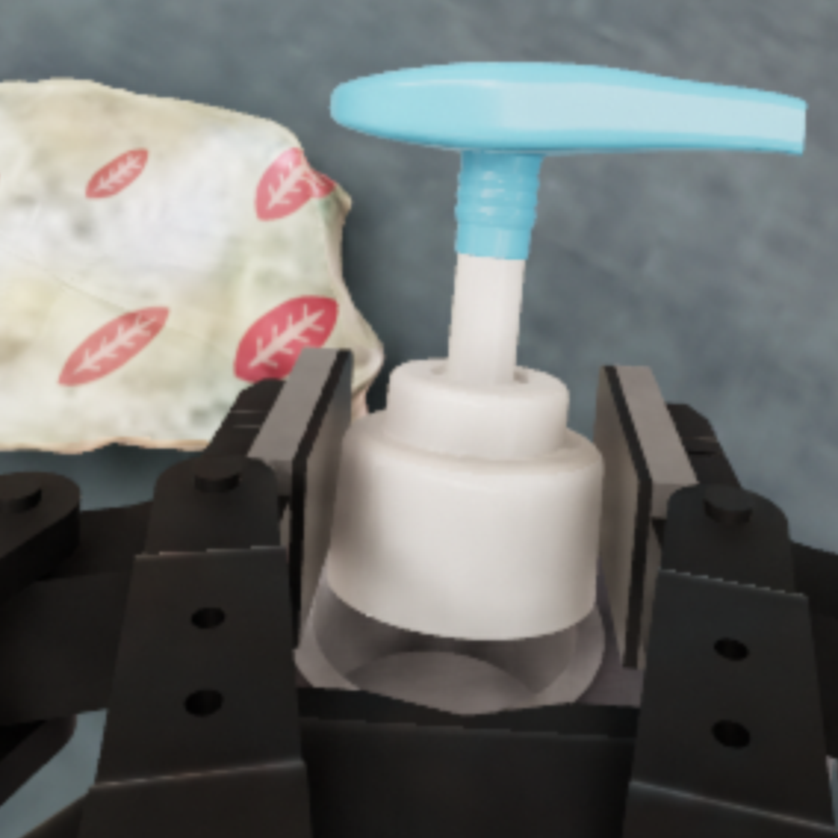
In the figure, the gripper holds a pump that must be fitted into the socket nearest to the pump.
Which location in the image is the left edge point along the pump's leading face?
(328, 566)
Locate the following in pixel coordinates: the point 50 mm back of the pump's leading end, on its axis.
(496, 203)
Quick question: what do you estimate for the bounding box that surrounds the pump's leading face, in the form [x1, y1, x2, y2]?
[327, 533, 593, 640]
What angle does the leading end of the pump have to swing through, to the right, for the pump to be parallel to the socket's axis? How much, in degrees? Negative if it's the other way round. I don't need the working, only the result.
0
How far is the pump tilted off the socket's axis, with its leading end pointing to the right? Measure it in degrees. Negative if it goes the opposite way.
0
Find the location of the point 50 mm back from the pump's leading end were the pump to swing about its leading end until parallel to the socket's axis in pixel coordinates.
(494, 219)
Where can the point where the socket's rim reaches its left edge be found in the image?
(314, 601)
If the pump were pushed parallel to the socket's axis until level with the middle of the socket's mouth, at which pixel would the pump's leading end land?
(455, 636)
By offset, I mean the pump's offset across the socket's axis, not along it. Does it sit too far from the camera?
No.
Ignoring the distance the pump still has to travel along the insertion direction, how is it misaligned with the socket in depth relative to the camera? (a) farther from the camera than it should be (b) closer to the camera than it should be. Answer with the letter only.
b
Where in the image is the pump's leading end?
(460, 580)
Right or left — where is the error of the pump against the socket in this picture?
Right
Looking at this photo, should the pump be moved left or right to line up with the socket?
It should be moved left.
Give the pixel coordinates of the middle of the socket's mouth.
(445, 614)
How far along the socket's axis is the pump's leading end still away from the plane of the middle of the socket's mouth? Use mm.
8.4 mm
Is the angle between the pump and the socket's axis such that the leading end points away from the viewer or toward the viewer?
toward
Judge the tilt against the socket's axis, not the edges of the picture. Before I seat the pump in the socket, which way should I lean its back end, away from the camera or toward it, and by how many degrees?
Toward the camera, by 15 degrees.
